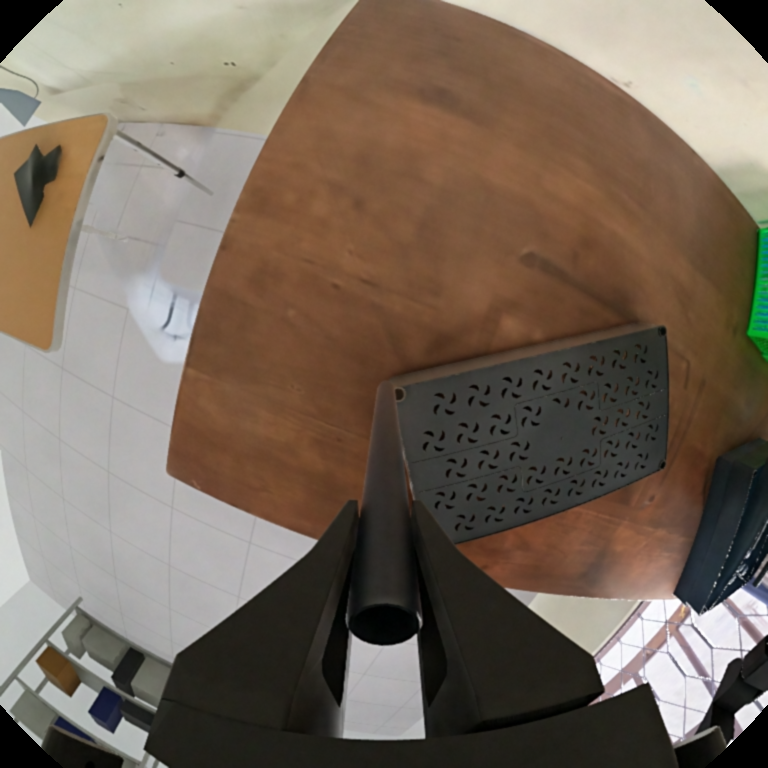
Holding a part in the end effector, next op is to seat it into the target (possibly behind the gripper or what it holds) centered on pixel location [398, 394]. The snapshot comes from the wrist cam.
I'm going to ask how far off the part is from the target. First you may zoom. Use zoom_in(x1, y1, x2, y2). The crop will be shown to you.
zoom_in(340, 310, 440, 410)
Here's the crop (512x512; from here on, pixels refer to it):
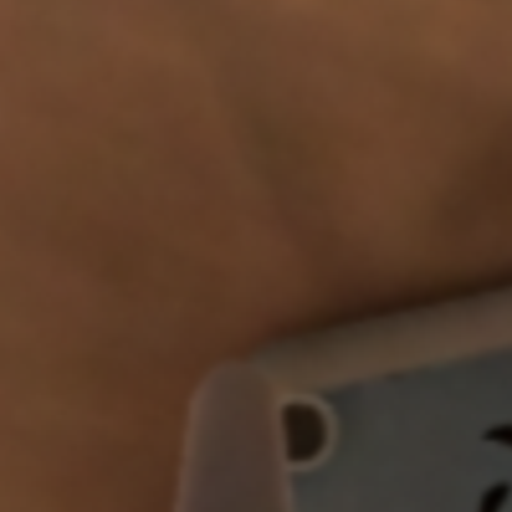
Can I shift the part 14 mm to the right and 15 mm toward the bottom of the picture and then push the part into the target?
Yes. It's already straight, so go ahead.
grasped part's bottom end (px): (235, 393)
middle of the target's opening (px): (297, 432)
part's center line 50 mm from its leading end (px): (234, 449)
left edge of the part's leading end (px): (201, 393)
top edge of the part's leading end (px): (235, 360)
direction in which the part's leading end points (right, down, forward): [0.01, -0.17, 0.99]
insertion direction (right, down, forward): [-0.02, -0.18, 0.98]
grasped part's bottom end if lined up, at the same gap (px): (308, 473)
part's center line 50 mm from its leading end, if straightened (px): (242, 453)
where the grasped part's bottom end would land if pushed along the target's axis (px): (231, 360)
